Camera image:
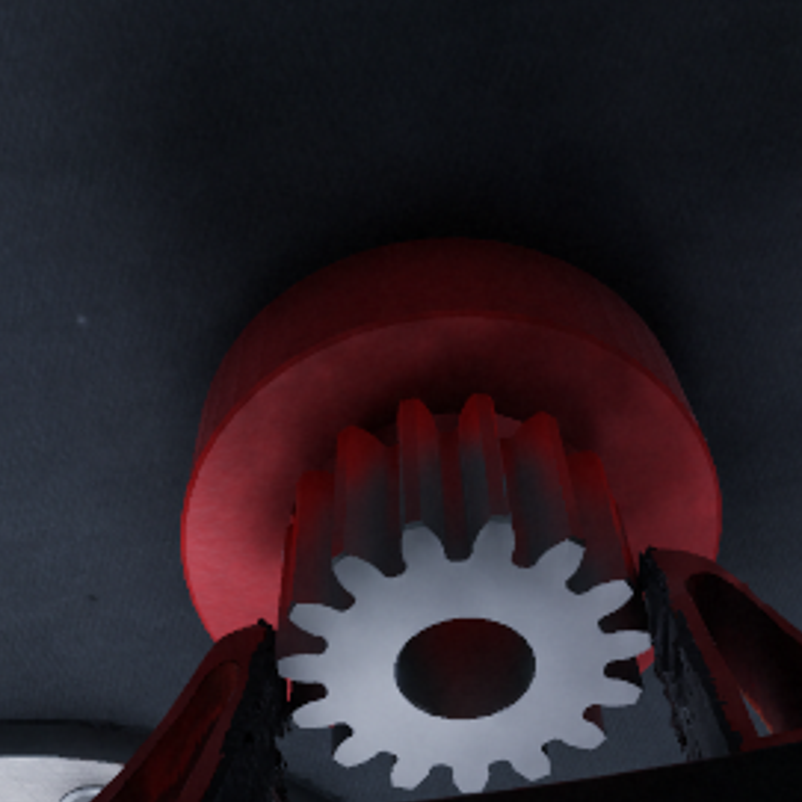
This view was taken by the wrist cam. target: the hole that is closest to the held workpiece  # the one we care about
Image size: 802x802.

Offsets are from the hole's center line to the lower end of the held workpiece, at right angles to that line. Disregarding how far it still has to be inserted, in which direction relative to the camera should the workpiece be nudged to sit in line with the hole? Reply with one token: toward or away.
away
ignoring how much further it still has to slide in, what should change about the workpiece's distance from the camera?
make it farther
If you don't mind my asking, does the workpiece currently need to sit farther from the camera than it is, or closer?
farther
